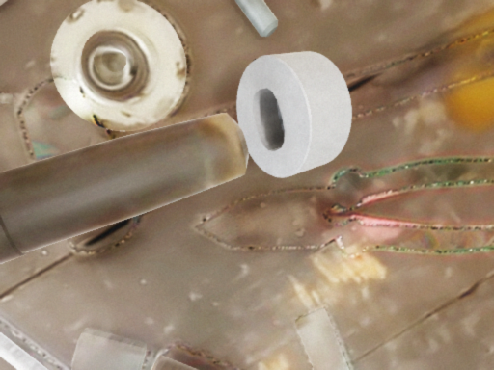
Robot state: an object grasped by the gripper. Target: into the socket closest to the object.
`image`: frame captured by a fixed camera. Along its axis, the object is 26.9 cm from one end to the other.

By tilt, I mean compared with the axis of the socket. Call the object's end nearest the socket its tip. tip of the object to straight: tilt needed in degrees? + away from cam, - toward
+4°
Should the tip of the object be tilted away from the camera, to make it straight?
Yes
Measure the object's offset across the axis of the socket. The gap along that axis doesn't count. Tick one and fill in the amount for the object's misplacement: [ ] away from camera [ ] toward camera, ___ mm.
Toward camera, 3.7 mm
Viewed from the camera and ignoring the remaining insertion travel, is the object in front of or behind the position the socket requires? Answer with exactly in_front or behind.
in_front
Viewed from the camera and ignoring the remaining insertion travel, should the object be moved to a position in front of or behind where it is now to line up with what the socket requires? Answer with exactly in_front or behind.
behind
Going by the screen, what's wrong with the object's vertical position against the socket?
It's low
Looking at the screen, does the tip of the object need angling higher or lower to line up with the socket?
Lower
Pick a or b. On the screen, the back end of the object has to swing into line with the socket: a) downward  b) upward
b
